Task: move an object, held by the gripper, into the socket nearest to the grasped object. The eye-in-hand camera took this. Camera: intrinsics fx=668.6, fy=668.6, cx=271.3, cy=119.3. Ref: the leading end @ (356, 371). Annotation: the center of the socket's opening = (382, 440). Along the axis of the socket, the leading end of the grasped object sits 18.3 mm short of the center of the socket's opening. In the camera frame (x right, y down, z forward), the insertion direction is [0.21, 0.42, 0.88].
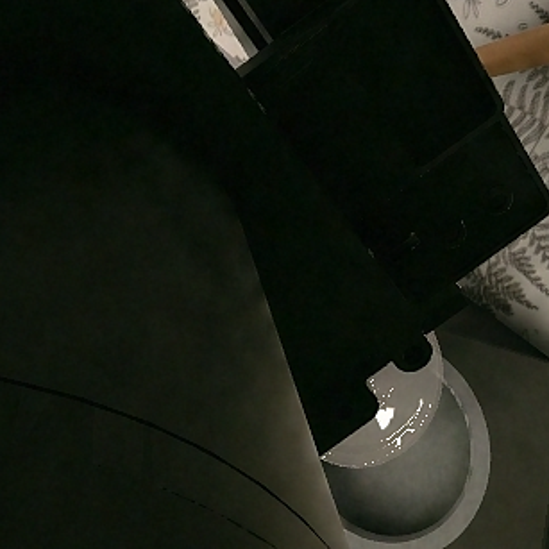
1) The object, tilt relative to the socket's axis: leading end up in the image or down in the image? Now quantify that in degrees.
Can't tell exactly from this view: probably between 19° up and 23° down. A closer look or another angle would help.
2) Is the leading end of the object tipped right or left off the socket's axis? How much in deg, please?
Can't tell exactly from this view: probably between 19° left and 23° right. I'd look again from closer, or from another side.
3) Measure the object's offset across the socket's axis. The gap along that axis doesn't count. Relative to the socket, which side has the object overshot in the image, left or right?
Left
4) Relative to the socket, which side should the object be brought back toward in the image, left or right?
Right
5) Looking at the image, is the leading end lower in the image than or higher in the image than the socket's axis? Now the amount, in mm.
24 mm higher
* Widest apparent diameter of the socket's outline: 196 px
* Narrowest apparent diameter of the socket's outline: 174 px
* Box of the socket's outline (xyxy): [297, 349, 473, 542]
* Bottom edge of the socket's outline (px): (389, 543)
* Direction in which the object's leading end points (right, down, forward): [0.43, 0.53, 0.73]
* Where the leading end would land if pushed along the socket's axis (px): (360, 375)
